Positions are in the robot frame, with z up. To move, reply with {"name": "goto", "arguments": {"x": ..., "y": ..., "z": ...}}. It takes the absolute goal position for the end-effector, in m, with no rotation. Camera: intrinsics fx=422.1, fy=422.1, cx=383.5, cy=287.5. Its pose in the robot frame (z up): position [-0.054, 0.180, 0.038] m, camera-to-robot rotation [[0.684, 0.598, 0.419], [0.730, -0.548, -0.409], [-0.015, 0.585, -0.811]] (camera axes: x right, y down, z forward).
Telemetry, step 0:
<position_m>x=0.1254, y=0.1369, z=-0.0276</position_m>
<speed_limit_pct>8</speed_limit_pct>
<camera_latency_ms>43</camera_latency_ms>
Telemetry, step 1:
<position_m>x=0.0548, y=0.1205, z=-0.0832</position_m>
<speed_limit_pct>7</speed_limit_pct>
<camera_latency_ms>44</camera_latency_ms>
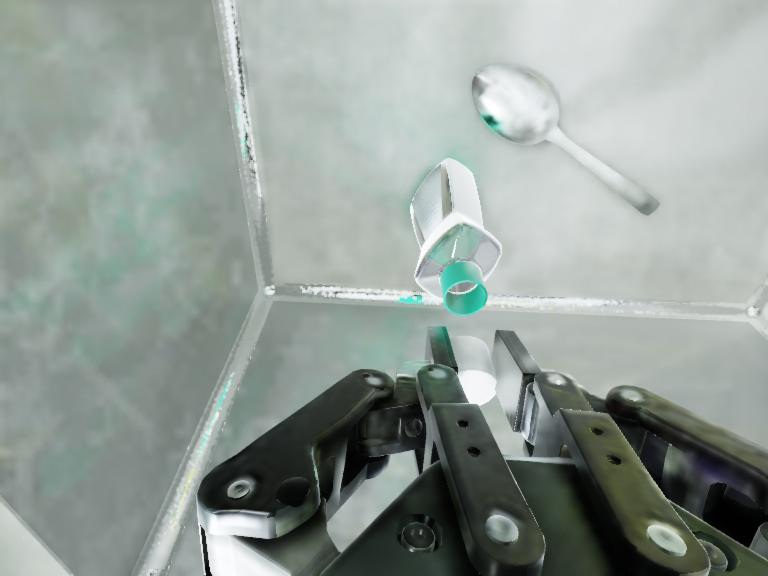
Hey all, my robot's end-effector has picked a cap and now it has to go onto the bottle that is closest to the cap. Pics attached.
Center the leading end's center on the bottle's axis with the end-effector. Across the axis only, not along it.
{"name": "goto", "arguments": {"x": 0.0512, "y": 0.1302, "z": -0.0832}}
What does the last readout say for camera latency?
44 ms
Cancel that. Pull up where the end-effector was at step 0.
x=0.1254, y=0.1369, z=-0.0276
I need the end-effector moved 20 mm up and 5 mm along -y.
{"name": "goto", "arguments": {"x": 0.0548, "y": 0.1155, "z": -0.0632}}
